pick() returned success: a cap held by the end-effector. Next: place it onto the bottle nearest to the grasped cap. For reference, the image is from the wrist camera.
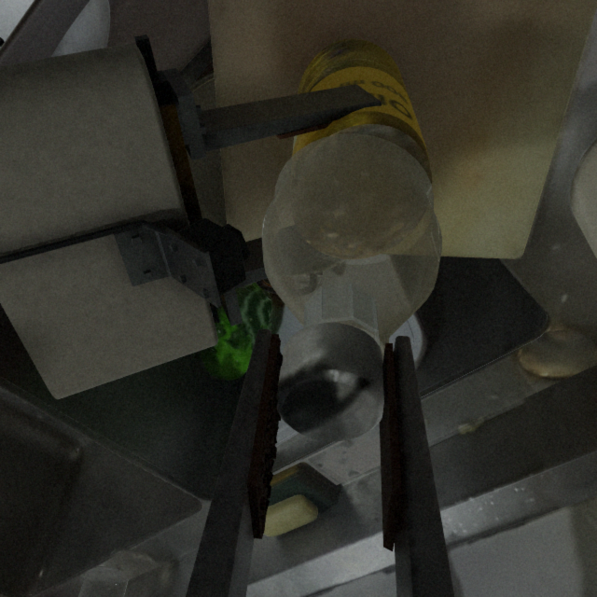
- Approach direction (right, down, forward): [0.05, -0.64, 0.77]
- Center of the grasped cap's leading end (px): [332, 359]
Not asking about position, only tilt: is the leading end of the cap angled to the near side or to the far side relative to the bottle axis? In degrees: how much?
0°
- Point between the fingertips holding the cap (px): [332, 366]
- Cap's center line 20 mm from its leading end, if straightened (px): [331, 412]
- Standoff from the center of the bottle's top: 6.6 mm
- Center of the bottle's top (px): [341, 345]
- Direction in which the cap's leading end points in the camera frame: [0.07, -0.64, 0.76]
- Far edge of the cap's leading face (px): [332, 392]
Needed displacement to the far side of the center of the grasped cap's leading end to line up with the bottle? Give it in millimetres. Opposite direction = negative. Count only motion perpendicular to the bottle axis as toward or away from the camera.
0.6
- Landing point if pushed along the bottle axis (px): [332, 344]
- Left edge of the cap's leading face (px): [282, 358]
